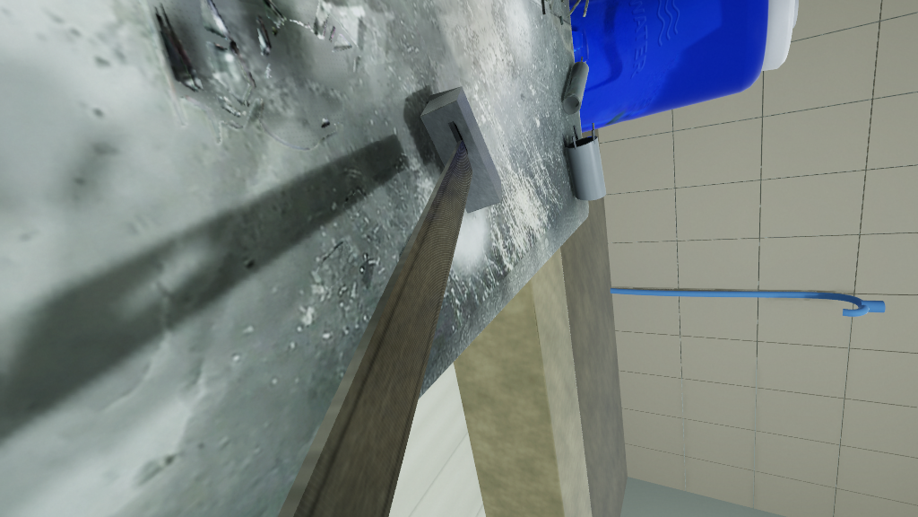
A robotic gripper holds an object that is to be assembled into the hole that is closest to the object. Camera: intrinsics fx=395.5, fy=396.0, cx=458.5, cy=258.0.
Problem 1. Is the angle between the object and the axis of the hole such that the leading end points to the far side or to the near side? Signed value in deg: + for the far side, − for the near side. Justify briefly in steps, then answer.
If it were straight, the object would be seen about 23° from end-on
It's seen about 20° from end-on
Its back end leans 23 - 20 = 3° to the near side, so its leading end points to the far side
Final answer: +3
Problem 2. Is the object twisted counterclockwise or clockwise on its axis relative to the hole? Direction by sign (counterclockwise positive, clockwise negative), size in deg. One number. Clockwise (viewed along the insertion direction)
-6
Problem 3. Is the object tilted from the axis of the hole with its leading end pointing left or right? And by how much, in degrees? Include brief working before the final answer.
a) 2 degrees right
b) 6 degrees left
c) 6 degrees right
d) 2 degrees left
Leading end at [466, 157]
50 mm back along its center line: [451, 202]
If it were straight, that would be at [455, 208]
The difference has a component of 5.1 px left
At about 2.63 px/mm, that's 5.1 / 2.63 = 1.9 mm
Its back end leans asin(1.9 / 50) = 2° that way, so its leading end points right
Final answer: a
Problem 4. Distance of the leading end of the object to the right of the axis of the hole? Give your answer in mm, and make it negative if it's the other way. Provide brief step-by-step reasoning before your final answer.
Leading end at [466, 157], hole at [458, 139]
Gap along the axis ≈ 21.6 mm
Pushed straight in, it lands at [469, 141]
Its miss has a component of 11.0 px right
Scale that way ≈ 1.9 px/mm
Offset = 11.0 / 1.9 = 5.8 mm
Final answer: +5.8
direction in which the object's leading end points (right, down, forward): [0.13, -0.55, 0.82]
